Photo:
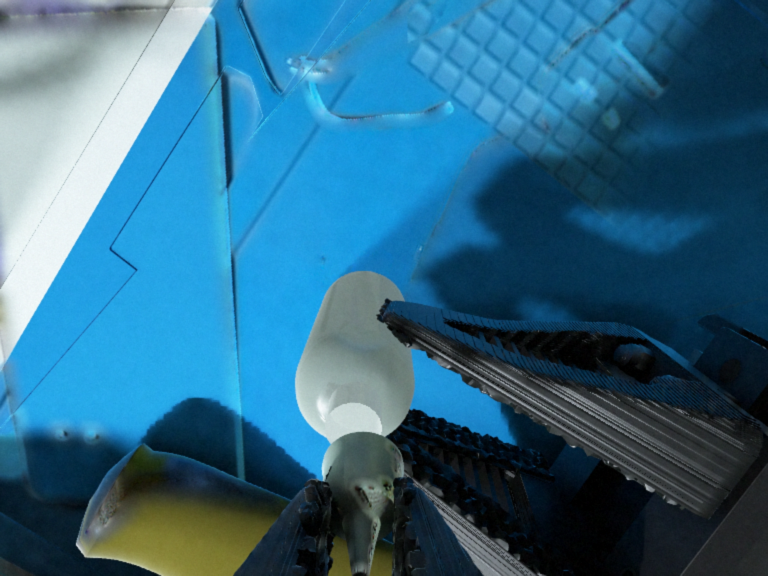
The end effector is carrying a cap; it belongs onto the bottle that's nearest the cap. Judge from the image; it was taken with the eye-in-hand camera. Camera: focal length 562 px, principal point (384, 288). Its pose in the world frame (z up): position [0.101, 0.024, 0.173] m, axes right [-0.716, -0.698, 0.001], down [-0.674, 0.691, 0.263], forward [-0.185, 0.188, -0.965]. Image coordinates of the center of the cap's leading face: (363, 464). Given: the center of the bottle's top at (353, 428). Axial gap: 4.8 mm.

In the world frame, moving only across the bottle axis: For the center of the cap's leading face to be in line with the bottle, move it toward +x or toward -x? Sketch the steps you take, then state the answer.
Move to the right ≈ -2.4 mm, along [-0.77, -0.64, 0.00]
Move further from the camera ≈ -4.4 mm, along [-0.64, 0.77, 0.00]
x: -2.4 × -0.77 + -4.4 × -0.64 = 4.7 mm
=> +x

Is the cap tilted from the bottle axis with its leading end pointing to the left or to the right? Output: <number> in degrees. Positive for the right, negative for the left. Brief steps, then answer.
Leading end at (363, 464)
20 mm back along its center line: (360, 555)
If it were straight, that would be at (358, 540)
The difference has a component of 3.0 px to the right
At about 6.71 px/mm, that's 3.0 / 6.71 = 0.4 mm
Its back end leans asin(0.4 / 20) = 1° that way, so its leading end points to the left
=> -1

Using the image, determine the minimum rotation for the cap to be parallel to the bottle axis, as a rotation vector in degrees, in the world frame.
[5, 6, 0]

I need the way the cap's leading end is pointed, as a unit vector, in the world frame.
[0.10, -0.09, -0.99]

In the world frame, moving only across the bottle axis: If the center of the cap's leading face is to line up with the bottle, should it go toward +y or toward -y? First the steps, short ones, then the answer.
Move to the right ≈ -2.4 mm, along [-0.77, -0.64, 0.00]
Move further from the camera ≈ -4.4 mm, along [-0.64, 0.77, 0.00]
y: -2.4 × -0.64 + -4.4 × 0.77 = -1.9 mm
=> -y

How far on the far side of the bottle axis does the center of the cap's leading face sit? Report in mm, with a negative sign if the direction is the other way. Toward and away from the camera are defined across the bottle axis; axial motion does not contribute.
4.4

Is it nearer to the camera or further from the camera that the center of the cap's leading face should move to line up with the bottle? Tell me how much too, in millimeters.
nearer, 4.4 mm

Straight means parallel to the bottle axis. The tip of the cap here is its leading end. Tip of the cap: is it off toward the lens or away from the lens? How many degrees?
Toward the lens, 8°

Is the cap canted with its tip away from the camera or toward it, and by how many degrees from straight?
Tip toward the camera, 8°

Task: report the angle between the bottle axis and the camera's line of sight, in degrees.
29°

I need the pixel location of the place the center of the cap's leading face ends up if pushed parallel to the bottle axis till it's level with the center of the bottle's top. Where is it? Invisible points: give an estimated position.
(364, 450)

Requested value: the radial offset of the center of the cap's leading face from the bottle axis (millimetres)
5.0 mm
